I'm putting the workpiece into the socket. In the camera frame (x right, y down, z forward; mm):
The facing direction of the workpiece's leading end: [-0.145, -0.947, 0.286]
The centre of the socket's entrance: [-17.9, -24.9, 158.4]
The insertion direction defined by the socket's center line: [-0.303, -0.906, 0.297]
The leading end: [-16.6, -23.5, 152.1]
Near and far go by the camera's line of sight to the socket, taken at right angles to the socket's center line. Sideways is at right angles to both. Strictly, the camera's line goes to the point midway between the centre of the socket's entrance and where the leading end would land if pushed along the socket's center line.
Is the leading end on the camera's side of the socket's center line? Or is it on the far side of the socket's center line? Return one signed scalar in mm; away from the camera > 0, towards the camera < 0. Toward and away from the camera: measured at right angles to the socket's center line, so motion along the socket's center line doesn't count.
-5.6
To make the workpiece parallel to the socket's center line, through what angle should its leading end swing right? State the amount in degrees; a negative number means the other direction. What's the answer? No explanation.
-9
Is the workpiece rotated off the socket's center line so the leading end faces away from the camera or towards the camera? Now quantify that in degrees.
towards, 1°
